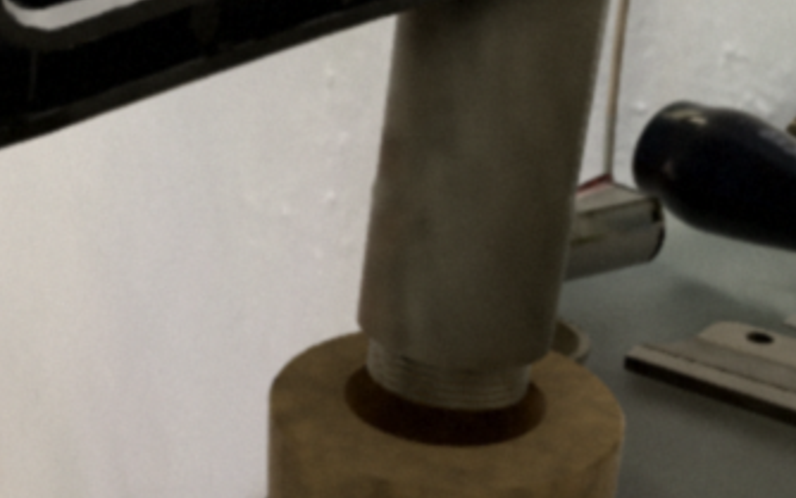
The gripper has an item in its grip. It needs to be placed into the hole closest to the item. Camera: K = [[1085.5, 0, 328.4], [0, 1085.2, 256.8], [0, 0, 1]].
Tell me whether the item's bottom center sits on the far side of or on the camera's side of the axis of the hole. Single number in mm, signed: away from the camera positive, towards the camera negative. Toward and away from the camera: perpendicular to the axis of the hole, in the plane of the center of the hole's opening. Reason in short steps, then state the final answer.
Bottom at (445, 378), hole at (444, 395)
Gap along the axis ≈ 1.3 mm
Pushed straight in, it lands at (445, 388)
Its miss has a component of 7.4 px away from the camera
Scale that way ≈ 3.82 px/mm
Offset = 7.4 / 3.82 = 1.9 mm
Answer: 1.9
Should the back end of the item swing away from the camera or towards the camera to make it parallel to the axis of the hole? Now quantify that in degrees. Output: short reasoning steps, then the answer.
If it were straight, the item would be seen about 64° from end-on
It's seen about 68° from end-on
Its back end leans 68 - 64 = 4° away from the camera, so its bottom points towards the camera
Answer: towards, 4°
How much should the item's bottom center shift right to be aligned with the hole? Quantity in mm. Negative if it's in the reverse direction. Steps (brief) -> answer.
Bottom at (445, 378), hole at (444, 395)
Gap along the axis ≈ 1.3 mm
Pushed straight in, it lands at (445, 388)
Its miss has a component of 0.0 px right
Scale that way ≈ 8.44 px/mm
Offset = 0.0 / 8.44 = 0.0 mm
Answer: 0.0
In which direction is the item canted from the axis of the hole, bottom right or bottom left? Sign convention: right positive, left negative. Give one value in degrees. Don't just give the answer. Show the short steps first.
Bottom at (445, 378)
30 mm back along its center line: (483, 131)
If it were straight, that would be at (463, 133)
The difference has a component of 19.3 px right
At about 9.07 px/mm, that's 19.3 / 9.07 = 2.1 mm
Its back end leans asin(2.1 / 30) = 4° that way, so its bottom points left
Answer: -4
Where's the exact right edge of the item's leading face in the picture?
(526, 391)
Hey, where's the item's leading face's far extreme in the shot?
(447, 351)
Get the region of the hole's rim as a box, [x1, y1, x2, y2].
[343, 352, 546, 446]
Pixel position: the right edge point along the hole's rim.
(546, 404)
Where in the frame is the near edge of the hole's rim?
(440, 446)
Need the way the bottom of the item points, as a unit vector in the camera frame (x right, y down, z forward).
[-0.11, 0.95, 0.28]
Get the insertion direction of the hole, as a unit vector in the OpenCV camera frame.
[-0.03, 0.94, 0.35]
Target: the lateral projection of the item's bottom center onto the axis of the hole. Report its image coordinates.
(445, 386)
